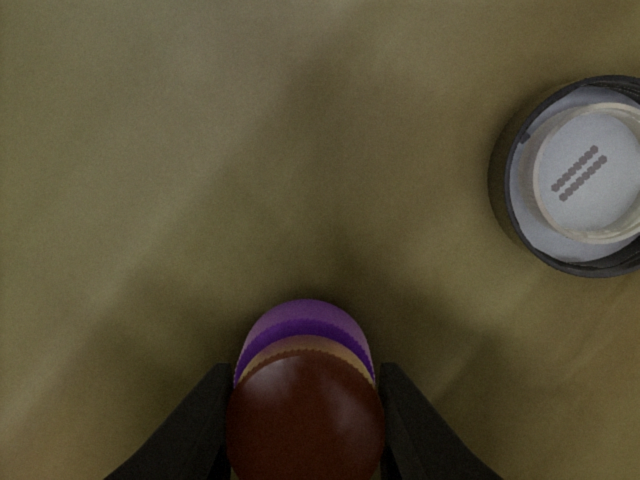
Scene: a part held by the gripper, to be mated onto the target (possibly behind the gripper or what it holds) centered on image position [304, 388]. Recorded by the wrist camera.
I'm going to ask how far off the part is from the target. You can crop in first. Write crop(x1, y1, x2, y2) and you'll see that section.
crop(130, 170, 440, 480)
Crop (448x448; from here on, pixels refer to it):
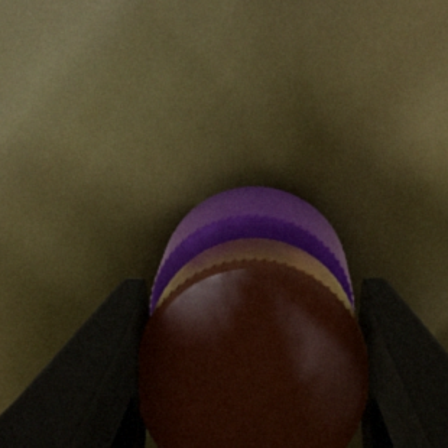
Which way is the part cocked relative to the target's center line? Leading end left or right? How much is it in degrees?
left, 0.1°
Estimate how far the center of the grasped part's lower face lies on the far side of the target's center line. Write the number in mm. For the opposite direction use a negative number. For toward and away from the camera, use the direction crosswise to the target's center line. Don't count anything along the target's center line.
0.4
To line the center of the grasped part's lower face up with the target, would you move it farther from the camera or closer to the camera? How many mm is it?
closer, 0.4 mm
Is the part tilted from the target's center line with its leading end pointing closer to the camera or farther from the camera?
farther
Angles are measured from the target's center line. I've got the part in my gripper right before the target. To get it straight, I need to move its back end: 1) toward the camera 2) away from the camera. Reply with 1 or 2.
2
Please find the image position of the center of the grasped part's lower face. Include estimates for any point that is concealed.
[254, 340]
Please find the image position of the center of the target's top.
[251, 315]
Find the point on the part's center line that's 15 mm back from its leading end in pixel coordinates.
[252, 374]
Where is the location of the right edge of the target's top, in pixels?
[354, 322]
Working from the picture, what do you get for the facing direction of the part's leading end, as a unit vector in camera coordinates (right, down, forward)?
[-0.01, 0.01, 1.00]
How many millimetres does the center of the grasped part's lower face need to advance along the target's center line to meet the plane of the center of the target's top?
7.5 mm
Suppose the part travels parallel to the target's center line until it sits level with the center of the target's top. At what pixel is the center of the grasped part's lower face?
[255, 318]
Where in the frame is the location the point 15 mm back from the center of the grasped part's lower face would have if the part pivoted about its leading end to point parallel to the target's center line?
[250, 394]
